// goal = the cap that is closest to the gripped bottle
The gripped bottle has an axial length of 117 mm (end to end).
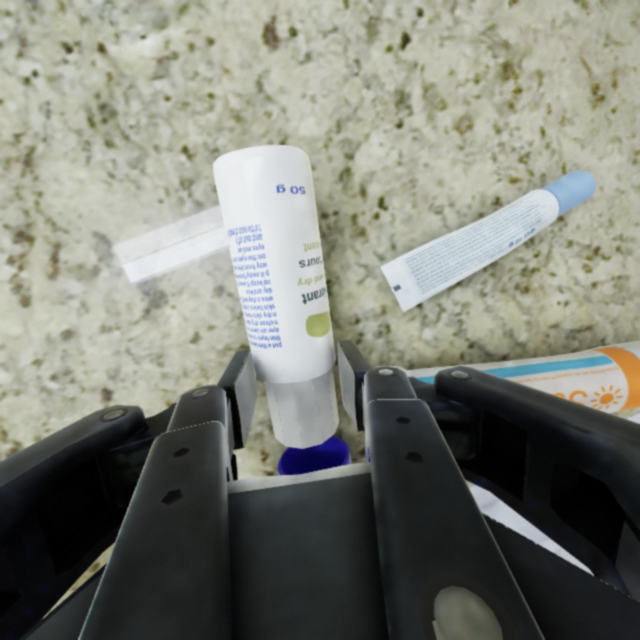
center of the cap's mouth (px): [313, 455]
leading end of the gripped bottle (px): [306, 424]
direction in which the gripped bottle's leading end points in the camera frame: [0.13, 0.95, 0.28]
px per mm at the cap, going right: 2.0
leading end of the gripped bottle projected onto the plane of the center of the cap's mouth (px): [312, 456]

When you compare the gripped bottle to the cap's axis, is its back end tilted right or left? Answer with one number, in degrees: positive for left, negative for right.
-1

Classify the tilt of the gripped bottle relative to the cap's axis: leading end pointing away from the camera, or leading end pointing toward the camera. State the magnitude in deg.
away, 10 deg

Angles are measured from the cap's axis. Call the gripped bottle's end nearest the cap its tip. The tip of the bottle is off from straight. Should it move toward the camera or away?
toward
